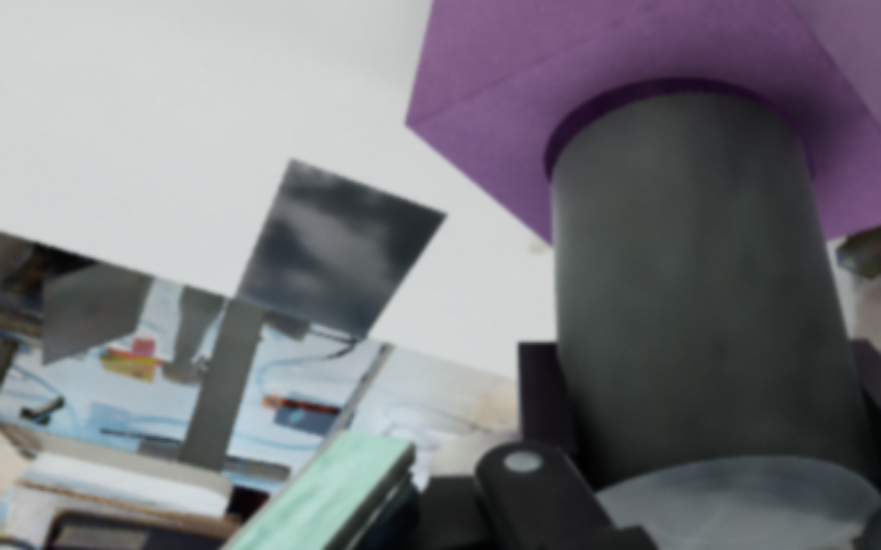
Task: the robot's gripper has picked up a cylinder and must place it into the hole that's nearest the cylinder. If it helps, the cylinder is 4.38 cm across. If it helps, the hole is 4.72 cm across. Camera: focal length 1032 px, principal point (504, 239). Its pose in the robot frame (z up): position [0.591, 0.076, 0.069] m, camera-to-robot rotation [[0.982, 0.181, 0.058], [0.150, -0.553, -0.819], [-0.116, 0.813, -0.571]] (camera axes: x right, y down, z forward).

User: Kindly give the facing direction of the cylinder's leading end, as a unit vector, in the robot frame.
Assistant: [-0.12, -0.03, -0.99]

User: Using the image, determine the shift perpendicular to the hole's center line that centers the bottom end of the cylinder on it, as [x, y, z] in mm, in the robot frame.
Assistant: [0.9, -2.6, 0.0]

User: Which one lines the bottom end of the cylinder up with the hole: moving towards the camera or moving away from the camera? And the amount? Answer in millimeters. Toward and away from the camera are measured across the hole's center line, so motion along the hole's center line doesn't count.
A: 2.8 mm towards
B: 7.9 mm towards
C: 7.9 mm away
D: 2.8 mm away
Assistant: D

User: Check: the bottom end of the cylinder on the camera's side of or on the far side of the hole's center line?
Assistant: Camera's side

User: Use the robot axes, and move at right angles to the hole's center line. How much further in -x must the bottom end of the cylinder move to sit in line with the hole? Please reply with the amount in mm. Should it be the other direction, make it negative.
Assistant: -0.9

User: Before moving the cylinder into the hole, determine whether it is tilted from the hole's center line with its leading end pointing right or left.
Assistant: Left

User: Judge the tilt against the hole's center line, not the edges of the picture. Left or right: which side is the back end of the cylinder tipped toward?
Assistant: Right

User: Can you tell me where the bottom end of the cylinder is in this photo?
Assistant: (676, 176)

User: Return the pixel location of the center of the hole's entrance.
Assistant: (677, 171)

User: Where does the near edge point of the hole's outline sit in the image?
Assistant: (679, 76)

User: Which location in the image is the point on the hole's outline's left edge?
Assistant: (544, 168)

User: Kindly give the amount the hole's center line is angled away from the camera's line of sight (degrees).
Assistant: 51

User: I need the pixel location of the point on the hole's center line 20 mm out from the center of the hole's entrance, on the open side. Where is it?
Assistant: (674, 263)

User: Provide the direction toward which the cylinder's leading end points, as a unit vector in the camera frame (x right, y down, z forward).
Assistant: [-0.01, -0.81, 0.58]

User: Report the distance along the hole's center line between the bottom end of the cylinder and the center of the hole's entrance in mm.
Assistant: 3.4 mm

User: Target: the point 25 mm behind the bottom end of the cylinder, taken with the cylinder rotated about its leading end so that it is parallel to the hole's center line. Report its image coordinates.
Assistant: (672, 296)

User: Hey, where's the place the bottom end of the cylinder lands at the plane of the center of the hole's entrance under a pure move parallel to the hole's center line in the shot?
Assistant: (676, 161)

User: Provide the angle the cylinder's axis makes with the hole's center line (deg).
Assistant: 7
